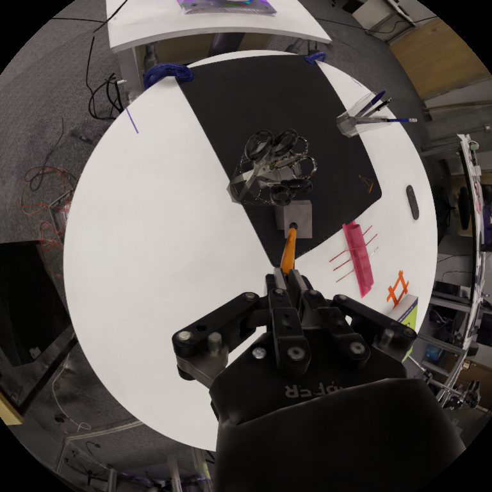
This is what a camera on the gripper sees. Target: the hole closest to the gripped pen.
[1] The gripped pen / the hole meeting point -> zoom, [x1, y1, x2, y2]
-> [240, 170, 340, 270]
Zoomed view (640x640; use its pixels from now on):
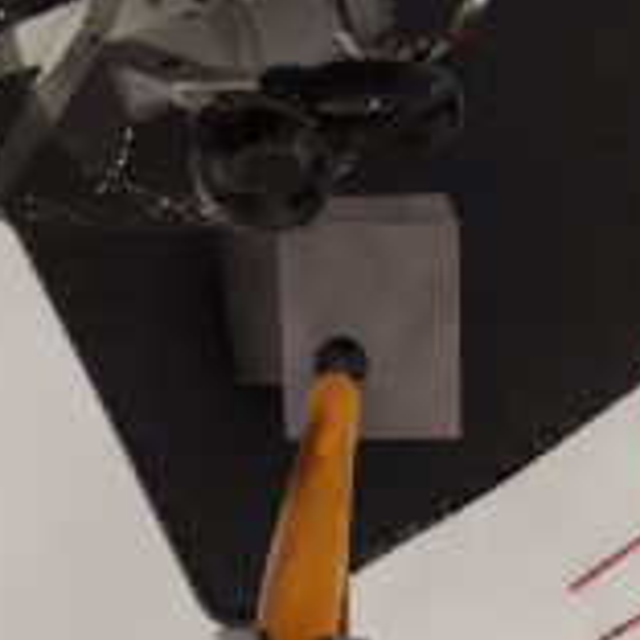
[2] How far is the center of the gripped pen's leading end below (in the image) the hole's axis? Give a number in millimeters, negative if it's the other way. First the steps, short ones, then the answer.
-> Leading end at [340, 364], hole at [341, 364]
Gap along the axis ≈ 2.3 mm
Pushed straight in, it lands at [340, 362]
Its miss has a component of 2.1 px toward the top of the picture
Scale that way ≈ 4.52 px/mm
Offset = 2.1 / 4.52 = 0.5 mm
Answer: -0.5
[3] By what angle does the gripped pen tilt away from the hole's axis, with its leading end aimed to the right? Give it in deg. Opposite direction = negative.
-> 1
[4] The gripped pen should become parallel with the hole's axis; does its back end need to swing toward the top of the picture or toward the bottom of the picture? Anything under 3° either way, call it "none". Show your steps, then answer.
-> Leading end at [340, 364]
50 mm back along its center line: [325, 464]
If it were straight, that would be at [331, 433]
The difference has a component of 31.5 px toward the bottom of the picture
At about 5.36 px/mm, that's 31.5 / 5.36 = 5.9 mm
Its back end leans asin(5.9 / 50) = 7° that way, so its leading end points toward the top of the picture
Answer: up
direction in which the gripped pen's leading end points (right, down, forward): [0.26, -0.44, 0.86]
